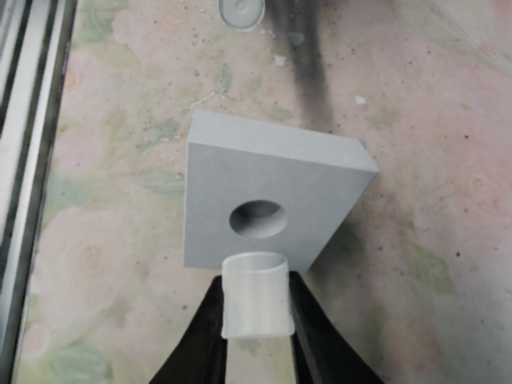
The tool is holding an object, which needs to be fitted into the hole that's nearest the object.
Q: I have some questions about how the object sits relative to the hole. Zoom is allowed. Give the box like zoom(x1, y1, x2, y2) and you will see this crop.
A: zoom(140, 154, 370, 384)
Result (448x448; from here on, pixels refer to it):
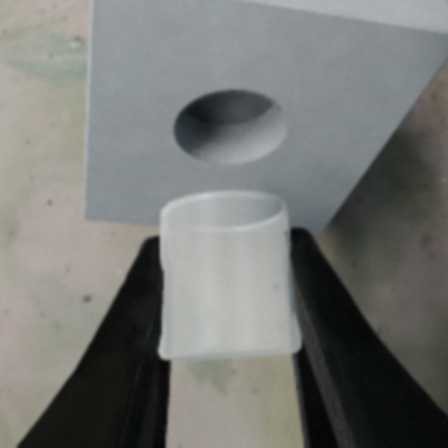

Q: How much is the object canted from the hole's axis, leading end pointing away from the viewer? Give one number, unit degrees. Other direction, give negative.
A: -14

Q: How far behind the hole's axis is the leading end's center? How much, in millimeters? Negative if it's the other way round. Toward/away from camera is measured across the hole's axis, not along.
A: -4

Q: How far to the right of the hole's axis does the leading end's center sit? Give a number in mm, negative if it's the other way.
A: -3

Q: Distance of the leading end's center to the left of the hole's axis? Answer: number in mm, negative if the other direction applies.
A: 3

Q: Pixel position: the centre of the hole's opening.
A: (231, 130)

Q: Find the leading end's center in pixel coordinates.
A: (223, 211)

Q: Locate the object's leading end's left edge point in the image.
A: (161, 214)

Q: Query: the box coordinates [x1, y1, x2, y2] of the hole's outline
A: [173, 90, 288, 164]

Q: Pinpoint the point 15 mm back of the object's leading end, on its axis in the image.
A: (227, 291)

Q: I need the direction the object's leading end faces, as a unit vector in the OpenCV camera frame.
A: [-0.05, -0.84, 0.55]

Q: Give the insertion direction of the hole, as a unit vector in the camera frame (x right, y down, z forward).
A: [-0.05, -0.68, 0.73]

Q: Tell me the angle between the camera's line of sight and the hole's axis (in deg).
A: 50 deg

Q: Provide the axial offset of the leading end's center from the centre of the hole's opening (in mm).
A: 24 mm

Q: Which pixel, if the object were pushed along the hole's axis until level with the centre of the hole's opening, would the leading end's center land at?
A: (219, 121)

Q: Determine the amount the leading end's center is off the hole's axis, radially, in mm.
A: 5 mm
